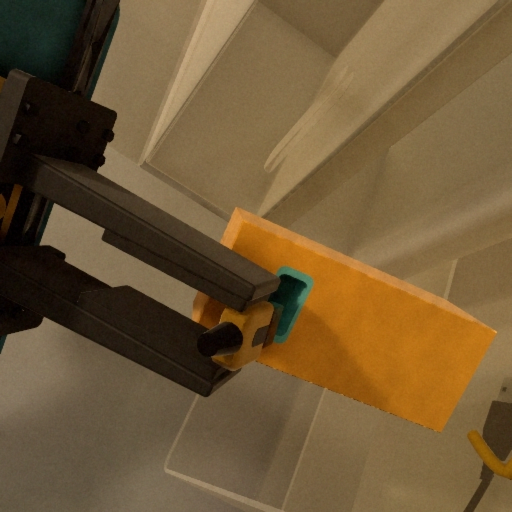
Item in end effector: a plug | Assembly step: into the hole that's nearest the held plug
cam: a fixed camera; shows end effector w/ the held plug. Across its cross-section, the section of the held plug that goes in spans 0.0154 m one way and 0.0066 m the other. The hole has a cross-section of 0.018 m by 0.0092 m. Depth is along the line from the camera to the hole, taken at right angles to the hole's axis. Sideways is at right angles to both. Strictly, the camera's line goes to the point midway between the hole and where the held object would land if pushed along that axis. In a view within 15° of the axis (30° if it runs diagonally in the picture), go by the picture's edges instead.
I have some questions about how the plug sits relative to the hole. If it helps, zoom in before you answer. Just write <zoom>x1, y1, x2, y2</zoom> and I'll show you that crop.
<zoom>170, 220, 420, 470</zoom>
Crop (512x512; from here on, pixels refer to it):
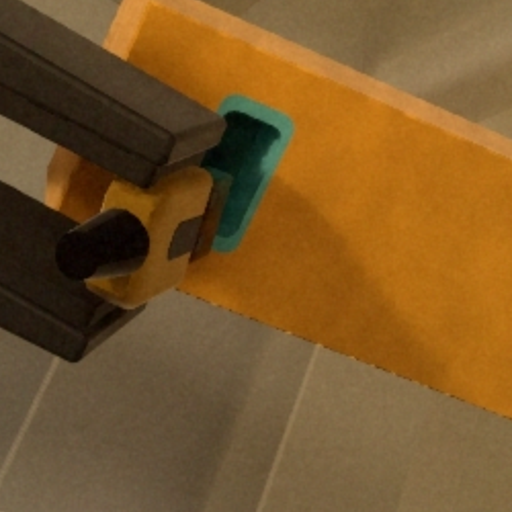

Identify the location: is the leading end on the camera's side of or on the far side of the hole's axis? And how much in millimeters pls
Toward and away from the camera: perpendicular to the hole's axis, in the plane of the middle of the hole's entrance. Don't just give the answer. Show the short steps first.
Leading end at (207, 210), hole at (230, 175)
Gap along the axis ≈ 3.1 mm
Pushed straight in, it lands at (204, 202)
Its miss has a component of 15.4 px away from the camera
Scale that way ≈ 6.61 px/mm
Offset = 15.4 / 6.61 = 2.3 mm
So: far side, 2.3 mm

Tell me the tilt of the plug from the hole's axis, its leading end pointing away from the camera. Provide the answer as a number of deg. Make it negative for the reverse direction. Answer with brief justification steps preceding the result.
Leading end at (207, 210)
30 mm back along its center line: (114, 242)
If it were straight, that would be at (242, 302)
The difference has a component of 90.7 px towards the camera
At about 8.32 px/mm, that's 90.7 / 8.32 = 10.9 mm
Its back end leans asin(10.9 / 30) = 21° that way, so its leading end points away from the camera
So: +21

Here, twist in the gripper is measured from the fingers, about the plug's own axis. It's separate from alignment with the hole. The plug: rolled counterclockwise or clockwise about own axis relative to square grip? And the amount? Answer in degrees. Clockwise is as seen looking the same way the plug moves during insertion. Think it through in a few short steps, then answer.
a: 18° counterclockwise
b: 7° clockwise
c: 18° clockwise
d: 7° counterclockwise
Across its leading end, its midline runs from (194, 250) to (220, 170)
Square in the fingers, that would run from (190, 247) to (224, 172)
So it's rolled about 7° counterclockwise
So: d

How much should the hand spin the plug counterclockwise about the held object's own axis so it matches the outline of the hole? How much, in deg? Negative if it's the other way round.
-8

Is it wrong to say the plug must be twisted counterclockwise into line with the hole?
Yes
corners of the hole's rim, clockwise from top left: (227, 106), (285, 131), (232, 241), (174, 218)
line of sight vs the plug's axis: 22°
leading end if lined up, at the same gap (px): (233, 181)
